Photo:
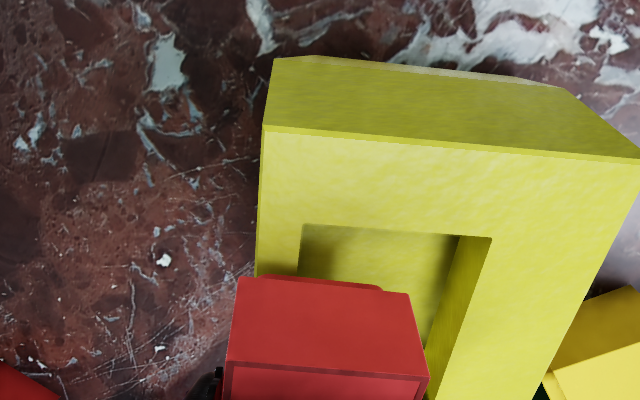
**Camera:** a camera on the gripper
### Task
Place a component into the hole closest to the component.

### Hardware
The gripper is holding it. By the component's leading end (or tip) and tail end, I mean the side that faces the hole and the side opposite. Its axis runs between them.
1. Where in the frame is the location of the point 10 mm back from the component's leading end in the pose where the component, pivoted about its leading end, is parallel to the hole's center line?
x=305, y=391
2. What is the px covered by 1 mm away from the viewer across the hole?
3.3
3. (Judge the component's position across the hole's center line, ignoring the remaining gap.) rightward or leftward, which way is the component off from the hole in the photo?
leftward
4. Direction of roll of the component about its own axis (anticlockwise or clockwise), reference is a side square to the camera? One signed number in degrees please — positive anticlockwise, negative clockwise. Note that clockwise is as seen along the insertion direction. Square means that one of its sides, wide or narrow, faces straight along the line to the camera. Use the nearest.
-9
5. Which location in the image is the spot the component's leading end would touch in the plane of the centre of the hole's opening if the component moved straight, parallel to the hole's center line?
x=305, y=344
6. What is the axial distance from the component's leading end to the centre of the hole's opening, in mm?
2.0 mm
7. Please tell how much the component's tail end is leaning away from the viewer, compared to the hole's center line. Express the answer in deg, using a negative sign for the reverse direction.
1
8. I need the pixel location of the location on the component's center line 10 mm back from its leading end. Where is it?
x=306, y=391
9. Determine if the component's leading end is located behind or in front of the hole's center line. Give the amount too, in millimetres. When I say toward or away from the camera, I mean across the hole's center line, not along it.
Behind, 3.1 mm
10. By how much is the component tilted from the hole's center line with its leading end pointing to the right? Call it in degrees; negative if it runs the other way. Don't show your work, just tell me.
0
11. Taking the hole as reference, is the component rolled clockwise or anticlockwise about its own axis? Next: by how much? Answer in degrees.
Clockwise, 3 degrees
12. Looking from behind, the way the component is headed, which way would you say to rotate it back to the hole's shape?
Counterclockwise.
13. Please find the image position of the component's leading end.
x=305, y=351
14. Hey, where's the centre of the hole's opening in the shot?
x=375, y=329
